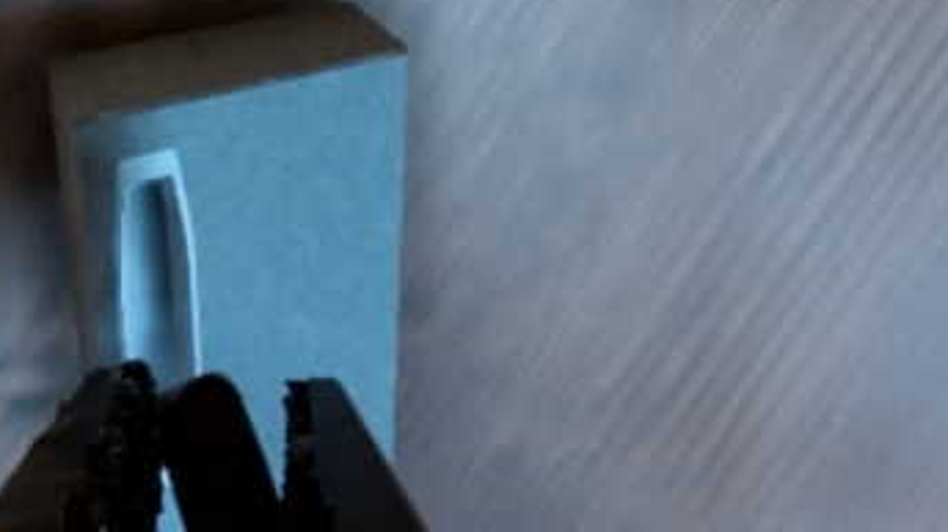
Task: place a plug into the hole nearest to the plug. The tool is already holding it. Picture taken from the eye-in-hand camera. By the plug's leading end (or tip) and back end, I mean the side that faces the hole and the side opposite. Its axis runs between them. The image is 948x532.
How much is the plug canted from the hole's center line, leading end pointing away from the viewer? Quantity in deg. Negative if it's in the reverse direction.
-22
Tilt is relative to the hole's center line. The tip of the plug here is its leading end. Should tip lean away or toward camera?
away
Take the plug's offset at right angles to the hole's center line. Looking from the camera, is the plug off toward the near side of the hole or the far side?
Near side
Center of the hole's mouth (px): (159, 333)
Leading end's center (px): (191, 410)
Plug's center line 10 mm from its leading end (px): (227, 515)
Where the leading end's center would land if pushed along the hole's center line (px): (140, 290)
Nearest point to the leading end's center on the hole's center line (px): (212, 456)
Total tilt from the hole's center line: 23 degrees
